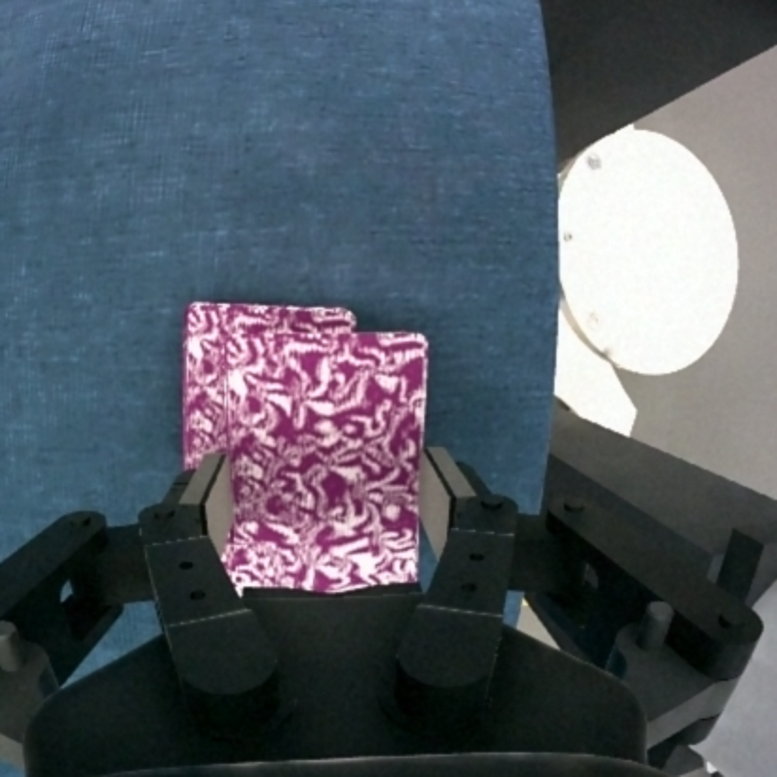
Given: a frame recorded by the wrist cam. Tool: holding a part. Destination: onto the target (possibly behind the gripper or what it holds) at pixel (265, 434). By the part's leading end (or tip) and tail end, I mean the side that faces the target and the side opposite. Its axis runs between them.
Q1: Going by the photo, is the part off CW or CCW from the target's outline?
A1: It's off 4.2° CCW.
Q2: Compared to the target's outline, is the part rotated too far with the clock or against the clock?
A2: against
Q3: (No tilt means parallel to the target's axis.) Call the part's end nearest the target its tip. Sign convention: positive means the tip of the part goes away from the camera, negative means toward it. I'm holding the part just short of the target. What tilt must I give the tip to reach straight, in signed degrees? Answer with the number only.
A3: 5.1
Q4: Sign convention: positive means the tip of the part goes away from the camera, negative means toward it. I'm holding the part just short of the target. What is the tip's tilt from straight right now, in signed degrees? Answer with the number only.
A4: -5.1
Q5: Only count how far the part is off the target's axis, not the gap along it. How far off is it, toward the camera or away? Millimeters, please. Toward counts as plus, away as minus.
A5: -6.1 mm
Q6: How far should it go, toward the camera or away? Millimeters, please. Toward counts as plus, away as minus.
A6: +6.1 mm
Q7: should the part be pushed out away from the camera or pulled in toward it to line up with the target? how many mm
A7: pulled in toward the camera, 6.1 mm
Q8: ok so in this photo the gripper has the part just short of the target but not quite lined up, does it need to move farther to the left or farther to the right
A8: farther to the left
